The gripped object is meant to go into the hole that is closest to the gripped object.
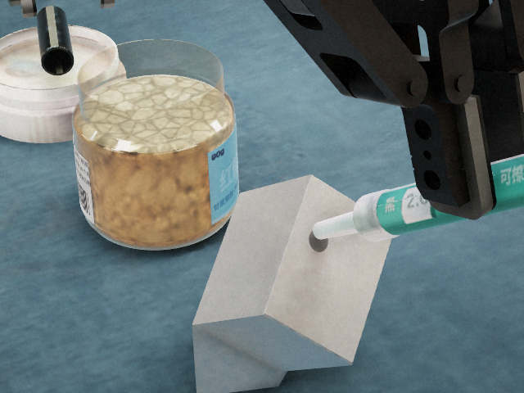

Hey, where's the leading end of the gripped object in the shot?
(319, 230)

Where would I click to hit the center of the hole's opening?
(318, 240)

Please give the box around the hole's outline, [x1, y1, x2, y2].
[308, 228, 328, 252]

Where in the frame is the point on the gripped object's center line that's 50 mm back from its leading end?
(409, 208)

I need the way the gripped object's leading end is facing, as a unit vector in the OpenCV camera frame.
[-0.54, 0.16, 0.83]

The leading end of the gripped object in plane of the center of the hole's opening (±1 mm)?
Yes

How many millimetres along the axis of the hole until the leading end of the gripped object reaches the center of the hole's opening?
1 mm

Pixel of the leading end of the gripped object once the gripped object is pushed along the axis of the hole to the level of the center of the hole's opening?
(318, 231)

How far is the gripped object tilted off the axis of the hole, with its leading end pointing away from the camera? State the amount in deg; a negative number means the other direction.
2

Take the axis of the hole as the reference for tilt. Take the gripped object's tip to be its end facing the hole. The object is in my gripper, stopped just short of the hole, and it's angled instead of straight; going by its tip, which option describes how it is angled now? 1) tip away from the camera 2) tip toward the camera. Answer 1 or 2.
1

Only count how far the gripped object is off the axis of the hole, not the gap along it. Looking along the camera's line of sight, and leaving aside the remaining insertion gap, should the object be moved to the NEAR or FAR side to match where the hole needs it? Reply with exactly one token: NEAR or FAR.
NEAR

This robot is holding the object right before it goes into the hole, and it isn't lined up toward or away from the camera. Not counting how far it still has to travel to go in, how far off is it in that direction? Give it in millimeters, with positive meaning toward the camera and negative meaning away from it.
-1 mm

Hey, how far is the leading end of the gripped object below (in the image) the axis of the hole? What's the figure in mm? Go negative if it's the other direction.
-3

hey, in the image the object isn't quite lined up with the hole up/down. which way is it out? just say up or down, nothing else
up

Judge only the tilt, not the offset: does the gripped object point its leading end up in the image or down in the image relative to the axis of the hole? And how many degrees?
Down, 1°

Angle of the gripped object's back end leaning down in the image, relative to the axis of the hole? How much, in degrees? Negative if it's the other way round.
-1

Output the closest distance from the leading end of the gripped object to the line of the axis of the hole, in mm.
3 mm
